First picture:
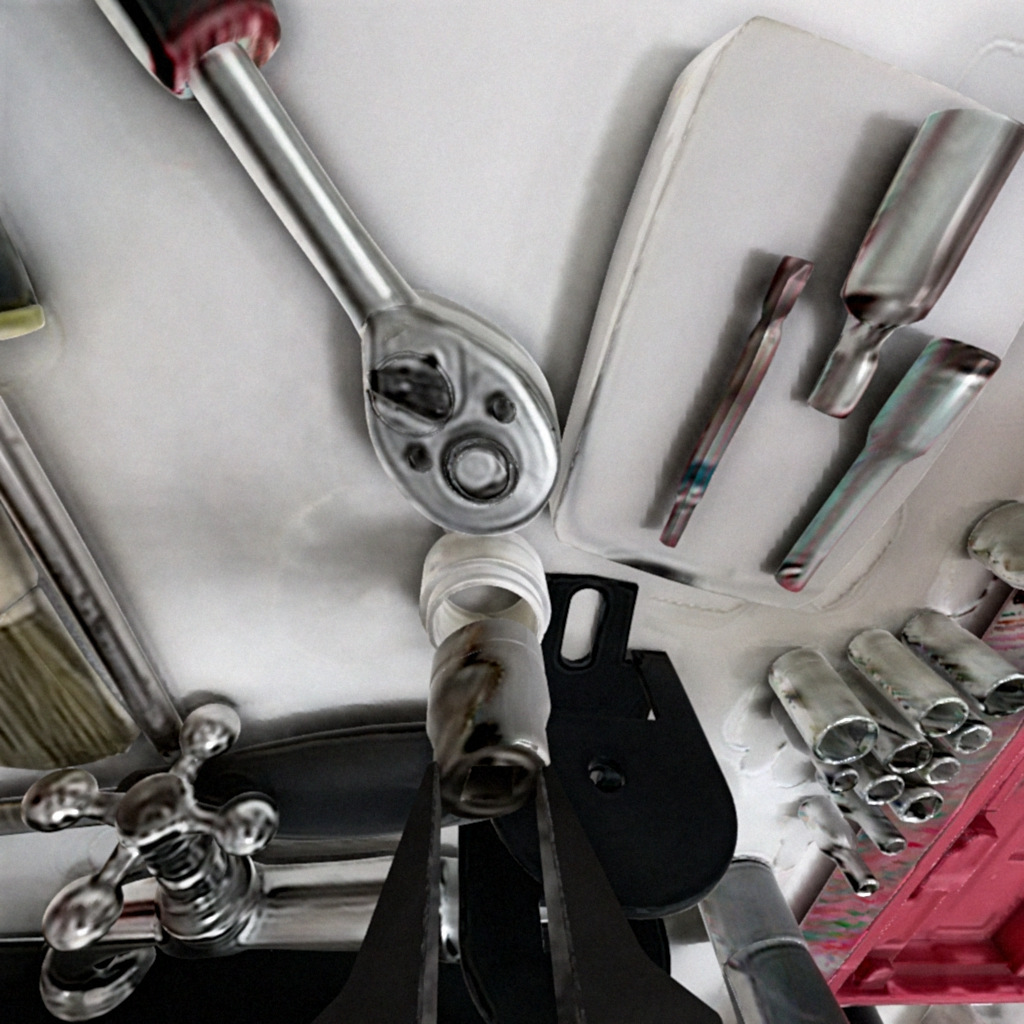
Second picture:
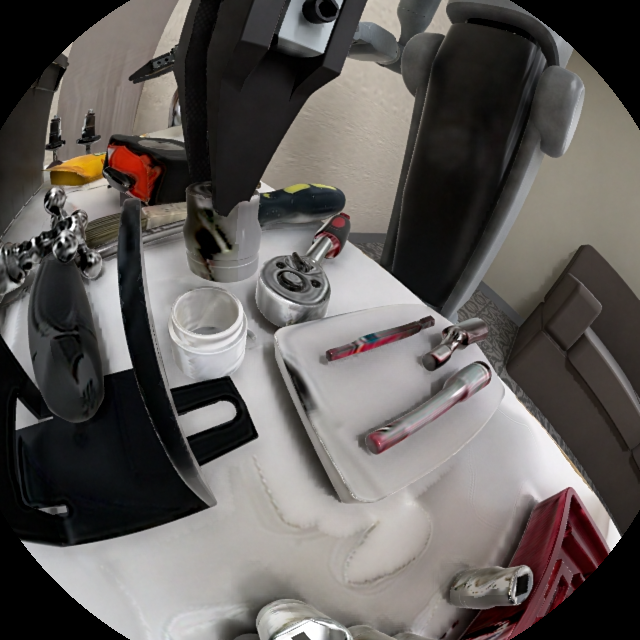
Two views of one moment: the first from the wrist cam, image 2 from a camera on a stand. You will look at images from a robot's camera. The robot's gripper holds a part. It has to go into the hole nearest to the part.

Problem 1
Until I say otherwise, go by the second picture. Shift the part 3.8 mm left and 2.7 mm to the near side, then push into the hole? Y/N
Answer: No. Tilt the part's back end 4 deg right, pivoting on its leading end. Then make that move, and push it straight in.
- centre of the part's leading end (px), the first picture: (485, 659)
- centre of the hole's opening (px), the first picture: (485, 628)
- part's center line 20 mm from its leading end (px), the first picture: (489, 760)
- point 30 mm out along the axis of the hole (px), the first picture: (493, 748)
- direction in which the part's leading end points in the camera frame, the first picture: [-0.08, -0.49, 0.87]
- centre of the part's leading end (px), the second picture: (222, 264)
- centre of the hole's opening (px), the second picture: (206, 309)
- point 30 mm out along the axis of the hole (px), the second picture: (213, 217)
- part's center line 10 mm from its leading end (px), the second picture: (224, 233)
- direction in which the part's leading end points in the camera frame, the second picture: [-0.25, 0.70, 0.67]
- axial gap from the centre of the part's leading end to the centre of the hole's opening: 14.9 mm
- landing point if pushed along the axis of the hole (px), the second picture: (218, 303)
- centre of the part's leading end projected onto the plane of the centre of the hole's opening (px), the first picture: (482, 609)

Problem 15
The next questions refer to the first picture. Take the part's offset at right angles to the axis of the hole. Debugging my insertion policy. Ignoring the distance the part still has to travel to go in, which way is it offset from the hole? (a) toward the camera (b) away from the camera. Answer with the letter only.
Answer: a

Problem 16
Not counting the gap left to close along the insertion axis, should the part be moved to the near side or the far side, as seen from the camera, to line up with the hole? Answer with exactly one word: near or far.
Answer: far
